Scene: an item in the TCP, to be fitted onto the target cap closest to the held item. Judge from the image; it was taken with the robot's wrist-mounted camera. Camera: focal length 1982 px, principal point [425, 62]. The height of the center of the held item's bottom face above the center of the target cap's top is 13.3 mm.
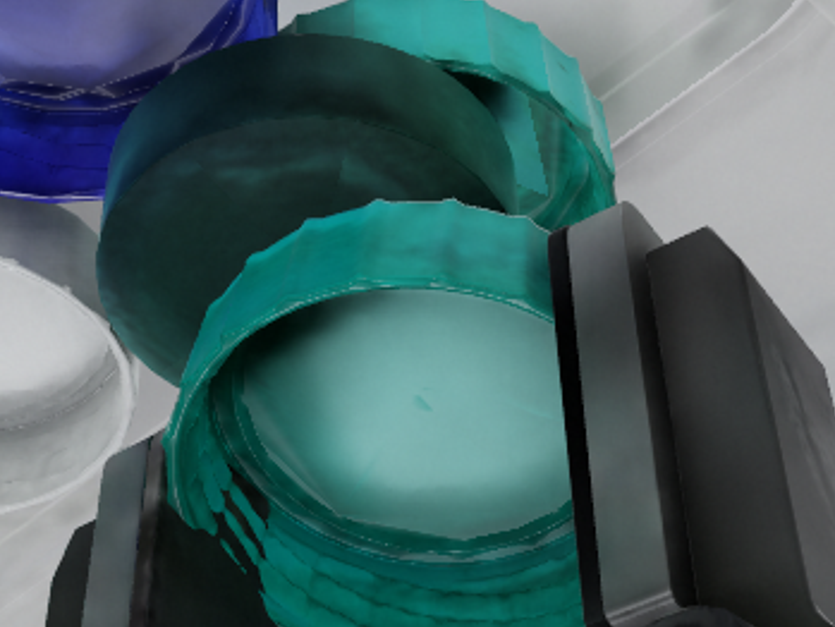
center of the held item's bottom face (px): [432, 390]
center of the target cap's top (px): [310, 280]
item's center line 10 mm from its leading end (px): [422, 471]
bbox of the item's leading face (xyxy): [196, 190, 671, 567]
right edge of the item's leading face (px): [675, 405]
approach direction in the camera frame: [-0.03, -0.61, 0.79]
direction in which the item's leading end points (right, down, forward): [0.08, -0.49, 0.87]
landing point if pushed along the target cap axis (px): [428, 278]
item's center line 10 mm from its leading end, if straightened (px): [436, 484]
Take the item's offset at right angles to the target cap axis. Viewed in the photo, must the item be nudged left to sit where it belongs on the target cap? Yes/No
Yes
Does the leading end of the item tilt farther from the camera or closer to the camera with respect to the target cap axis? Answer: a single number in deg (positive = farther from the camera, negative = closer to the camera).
+8
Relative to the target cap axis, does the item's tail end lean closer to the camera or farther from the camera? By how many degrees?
8° closer
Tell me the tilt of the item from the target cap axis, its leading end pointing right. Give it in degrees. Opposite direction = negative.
+6
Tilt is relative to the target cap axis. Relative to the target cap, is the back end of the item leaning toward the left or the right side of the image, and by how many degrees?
Toward the left side, 6 degrees
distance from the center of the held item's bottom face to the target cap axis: 10.4 mm
